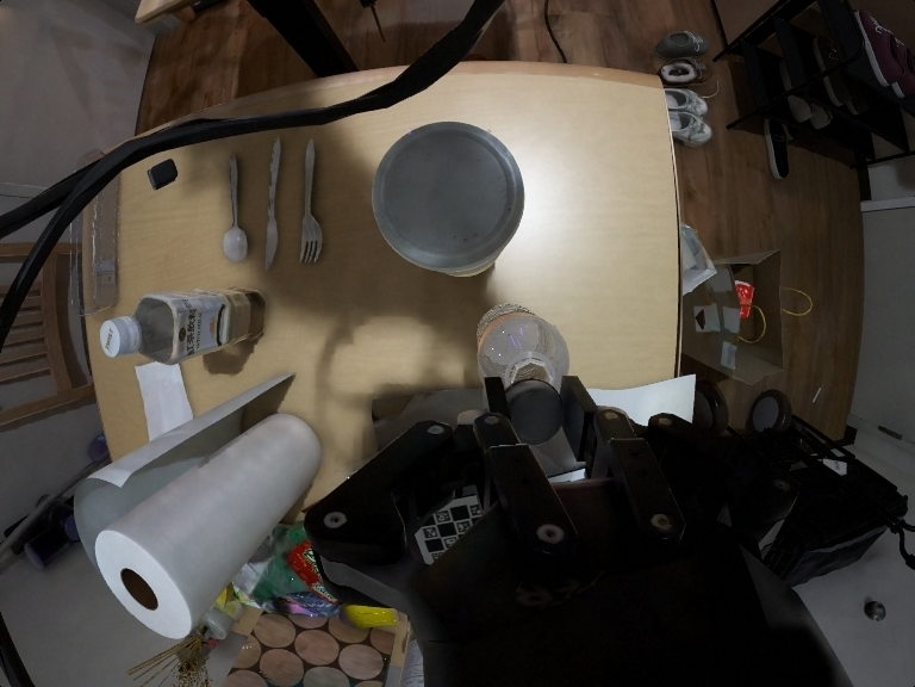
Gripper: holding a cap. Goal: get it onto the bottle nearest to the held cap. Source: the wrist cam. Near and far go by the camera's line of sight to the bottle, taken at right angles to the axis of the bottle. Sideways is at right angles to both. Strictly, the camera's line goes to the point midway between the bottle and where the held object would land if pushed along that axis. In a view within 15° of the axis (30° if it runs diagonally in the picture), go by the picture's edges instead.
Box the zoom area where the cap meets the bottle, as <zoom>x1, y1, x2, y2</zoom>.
<zoom>440, 340, 580, 480</zoom>
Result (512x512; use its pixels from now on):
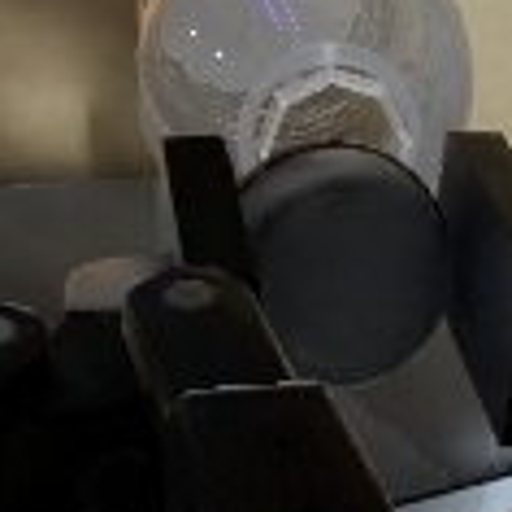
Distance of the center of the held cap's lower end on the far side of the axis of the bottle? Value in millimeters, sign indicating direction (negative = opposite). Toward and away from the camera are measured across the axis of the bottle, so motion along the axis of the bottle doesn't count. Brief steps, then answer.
Leading end at (328, 260), bottle at (336, 150)
Gap along the axis ≈ 56.3 mm
Pushed straight on, it lands at (284, 145)
Its miss has a component of 26.5 px to the near side
Scale that way ≈ 6.05 px/mm
Offset = 26.5 / 6.05 = 4.4 mm
So: -4.4
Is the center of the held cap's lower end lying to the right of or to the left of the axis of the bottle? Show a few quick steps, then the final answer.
Leading end at (328, 260), bottle at (336, 150)
Gap along the axis ≈ 56.3 mm
Pushed straight on, it lands at (284, 145)
Its miss has a component of 45.6 px left
Scale that way ≈ 6.27 px/mm
Offset = 45.6 / 6.27 = 7.3 mm
So: Left
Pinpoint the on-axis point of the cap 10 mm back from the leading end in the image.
(343, 280)
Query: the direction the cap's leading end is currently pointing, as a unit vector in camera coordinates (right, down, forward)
[0.00, -0.06, 1.00]
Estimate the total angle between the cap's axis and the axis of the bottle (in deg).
7 deg
